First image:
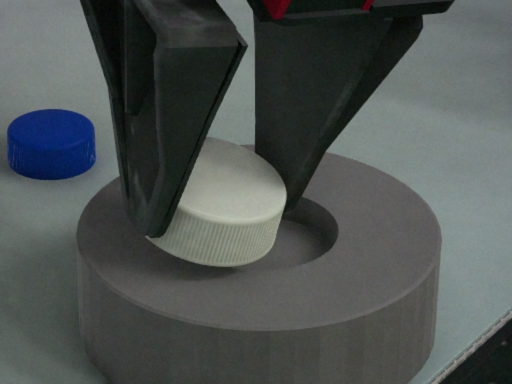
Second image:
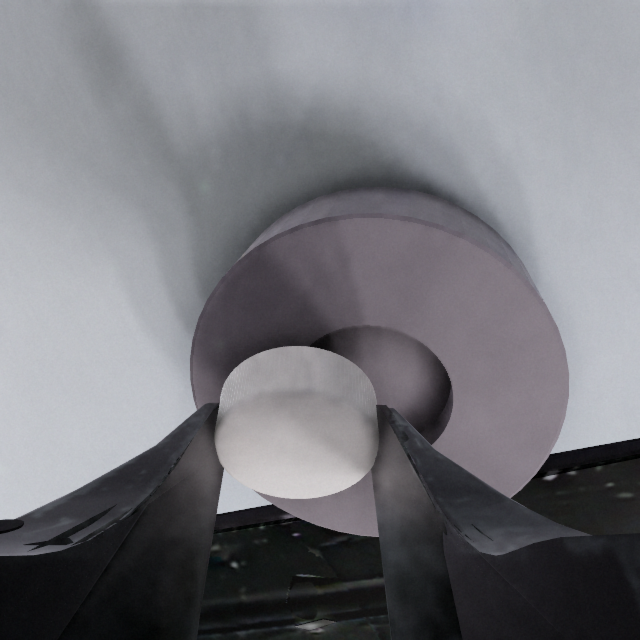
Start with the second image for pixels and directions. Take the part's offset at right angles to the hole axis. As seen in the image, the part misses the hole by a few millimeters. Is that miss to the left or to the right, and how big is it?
To the left, 18.9 mm
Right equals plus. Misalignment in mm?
-18.9 mm
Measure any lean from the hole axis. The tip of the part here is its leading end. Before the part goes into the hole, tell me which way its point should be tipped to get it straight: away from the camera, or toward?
Away
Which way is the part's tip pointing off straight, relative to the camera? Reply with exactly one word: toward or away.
toward
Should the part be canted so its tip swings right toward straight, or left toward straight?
Right
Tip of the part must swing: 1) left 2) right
2
